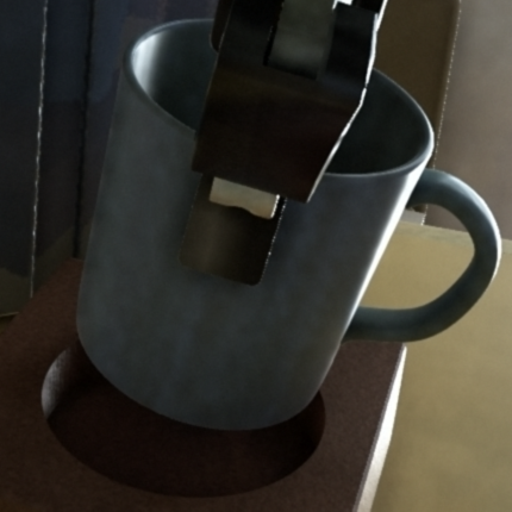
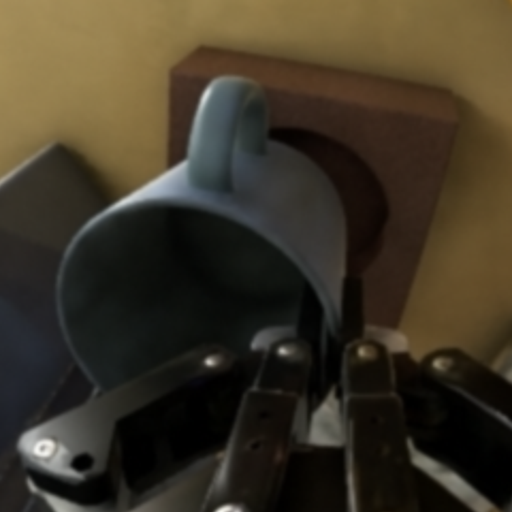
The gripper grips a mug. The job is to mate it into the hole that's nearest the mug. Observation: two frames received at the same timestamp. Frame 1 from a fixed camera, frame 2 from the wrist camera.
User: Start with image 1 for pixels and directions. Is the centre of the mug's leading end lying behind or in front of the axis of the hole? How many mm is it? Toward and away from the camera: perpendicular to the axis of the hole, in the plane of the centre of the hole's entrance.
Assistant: behind, 13.9 mm

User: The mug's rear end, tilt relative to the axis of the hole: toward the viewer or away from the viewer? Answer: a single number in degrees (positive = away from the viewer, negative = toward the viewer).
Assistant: -4

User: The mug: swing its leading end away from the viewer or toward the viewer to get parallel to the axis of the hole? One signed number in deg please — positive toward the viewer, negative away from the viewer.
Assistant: +4
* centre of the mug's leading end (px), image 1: (199, 339)
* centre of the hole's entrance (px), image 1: (183, 397)
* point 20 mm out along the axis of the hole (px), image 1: (189, 341)
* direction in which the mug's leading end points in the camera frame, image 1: [-0.23, 0.88, 0.42]
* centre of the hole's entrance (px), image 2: (292, 215)
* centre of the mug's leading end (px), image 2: (254, 224)
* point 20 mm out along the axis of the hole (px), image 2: (282, 241)
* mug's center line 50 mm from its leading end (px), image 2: (223, 279)
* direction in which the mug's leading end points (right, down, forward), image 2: [0.22, -0.26, 0.94]
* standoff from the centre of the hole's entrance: 11.7 mm
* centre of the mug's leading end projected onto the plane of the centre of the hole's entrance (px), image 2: (261, 210)
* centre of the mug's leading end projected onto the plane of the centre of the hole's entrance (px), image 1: (196, 370)
